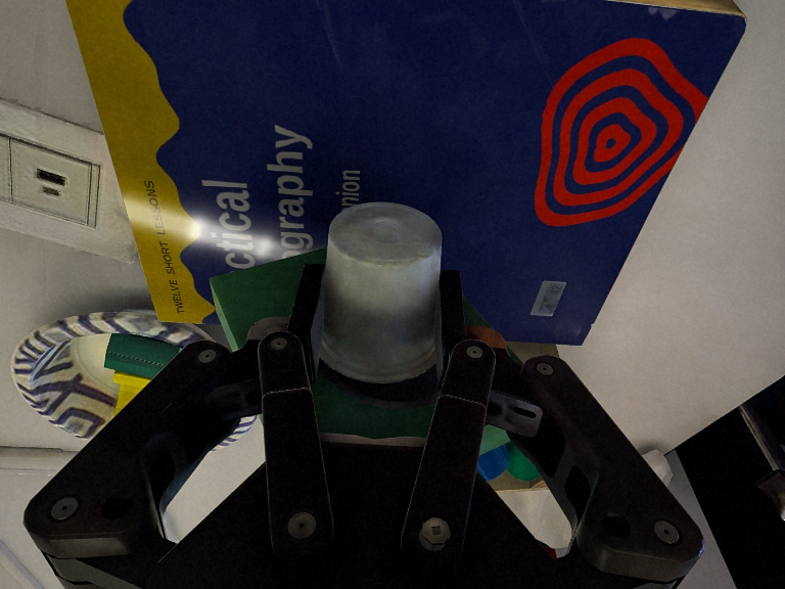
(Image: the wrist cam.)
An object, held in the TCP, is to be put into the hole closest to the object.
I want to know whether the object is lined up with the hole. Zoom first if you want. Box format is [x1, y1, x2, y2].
[140, 130, 490, 480]
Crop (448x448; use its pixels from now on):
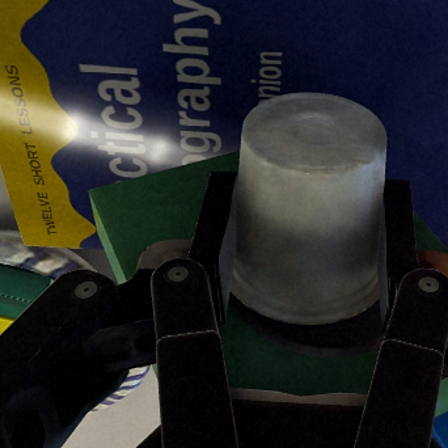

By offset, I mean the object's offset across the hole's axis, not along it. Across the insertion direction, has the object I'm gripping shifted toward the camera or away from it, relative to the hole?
It has shifted away from the camera.

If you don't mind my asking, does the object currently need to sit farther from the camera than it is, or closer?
closer

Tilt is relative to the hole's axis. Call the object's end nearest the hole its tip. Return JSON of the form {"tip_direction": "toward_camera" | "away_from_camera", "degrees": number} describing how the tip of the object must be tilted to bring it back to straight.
{"tip_direction": "away_from_camera", "degrees": 3}

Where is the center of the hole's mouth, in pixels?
(326, 274)

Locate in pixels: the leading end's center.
(305, 258)

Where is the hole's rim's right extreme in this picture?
(415, 282)

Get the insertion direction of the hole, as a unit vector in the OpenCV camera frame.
[-0.06, 0.73, 0.68]

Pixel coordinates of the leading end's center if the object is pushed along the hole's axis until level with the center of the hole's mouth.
(305, 262)

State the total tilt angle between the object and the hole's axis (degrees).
3
